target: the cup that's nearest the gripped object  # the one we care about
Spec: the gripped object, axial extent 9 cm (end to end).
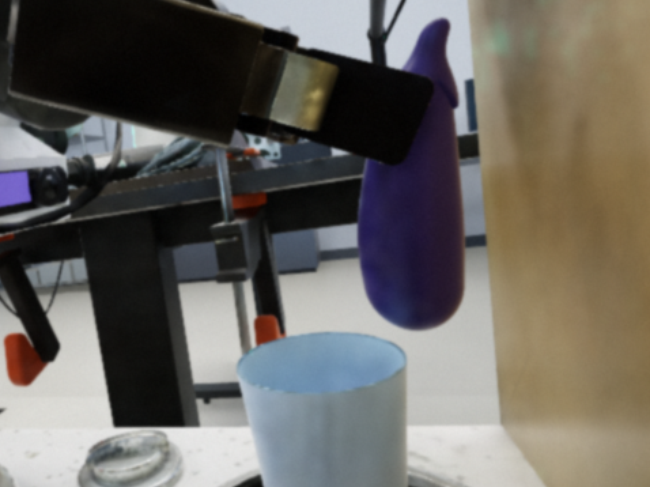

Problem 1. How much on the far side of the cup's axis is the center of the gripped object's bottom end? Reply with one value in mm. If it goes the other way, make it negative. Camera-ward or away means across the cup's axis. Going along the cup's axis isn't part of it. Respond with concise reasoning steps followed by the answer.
Bottom at (415, 328), cup at (317, 358)
Gap along the axis ≈ 1.1 mm
Pushed straight in, it lands at (415, 332)
Its miss has a component of 22.3 px to the far side
Scale that way ≈ 1.13 px/mm
Offset = 22.3 / 1.13 = 19.7 mm
Answer: +19.7
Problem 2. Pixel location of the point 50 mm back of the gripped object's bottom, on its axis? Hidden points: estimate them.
(414, 167)
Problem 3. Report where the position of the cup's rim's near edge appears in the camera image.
(311, 392)
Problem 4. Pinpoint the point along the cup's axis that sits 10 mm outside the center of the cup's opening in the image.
(313, 325)
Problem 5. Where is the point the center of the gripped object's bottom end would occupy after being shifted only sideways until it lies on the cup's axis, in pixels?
(316, 354)
